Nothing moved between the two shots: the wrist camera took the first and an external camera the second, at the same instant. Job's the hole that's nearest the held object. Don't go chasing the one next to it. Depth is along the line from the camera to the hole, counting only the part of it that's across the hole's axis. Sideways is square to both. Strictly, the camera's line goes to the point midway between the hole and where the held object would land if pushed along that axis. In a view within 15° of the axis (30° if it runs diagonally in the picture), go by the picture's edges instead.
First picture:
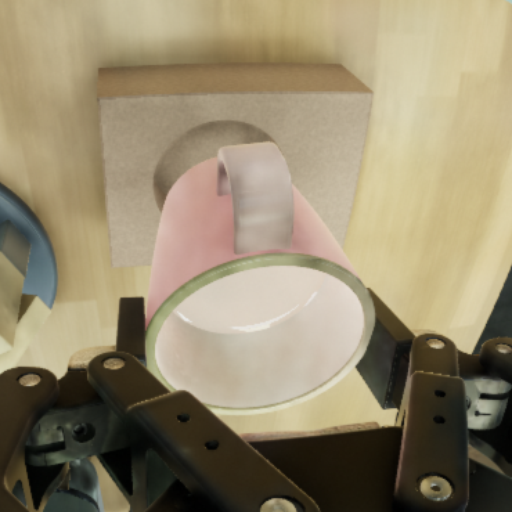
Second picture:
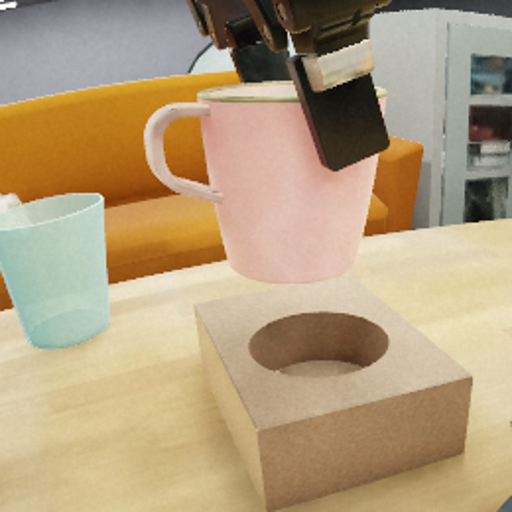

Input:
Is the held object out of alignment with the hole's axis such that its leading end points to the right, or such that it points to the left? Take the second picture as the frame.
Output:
Left
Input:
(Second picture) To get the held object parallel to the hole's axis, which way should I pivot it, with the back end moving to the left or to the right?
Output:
Left
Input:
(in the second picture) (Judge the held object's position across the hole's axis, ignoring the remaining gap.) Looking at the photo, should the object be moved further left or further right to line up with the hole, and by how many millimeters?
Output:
Further right, 9 mm
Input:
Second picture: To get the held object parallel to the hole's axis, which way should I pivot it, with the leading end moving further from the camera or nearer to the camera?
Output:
Nearer
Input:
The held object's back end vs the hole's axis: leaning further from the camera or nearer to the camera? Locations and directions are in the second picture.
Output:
Nearer
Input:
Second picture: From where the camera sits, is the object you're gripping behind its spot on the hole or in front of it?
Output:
In front
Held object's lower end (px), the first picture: (229, 212)
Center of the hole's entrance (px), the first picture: (221, 182)
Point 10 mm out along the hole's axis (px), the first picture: (225, 194)
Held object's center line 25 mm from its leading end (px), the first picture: (240, 254)
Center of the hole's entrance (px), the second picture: (318, 341)
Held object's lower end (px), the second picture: (292, 260)
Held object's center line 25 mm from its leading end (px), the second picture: (292, 198)
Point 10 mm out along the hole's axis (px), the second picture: (317, 320)
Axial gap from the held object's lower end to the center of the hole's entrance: 40 mm
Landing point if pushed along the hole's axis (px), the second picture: (297, 351)
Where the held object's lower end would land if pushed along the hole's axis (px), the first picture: (211, 160)
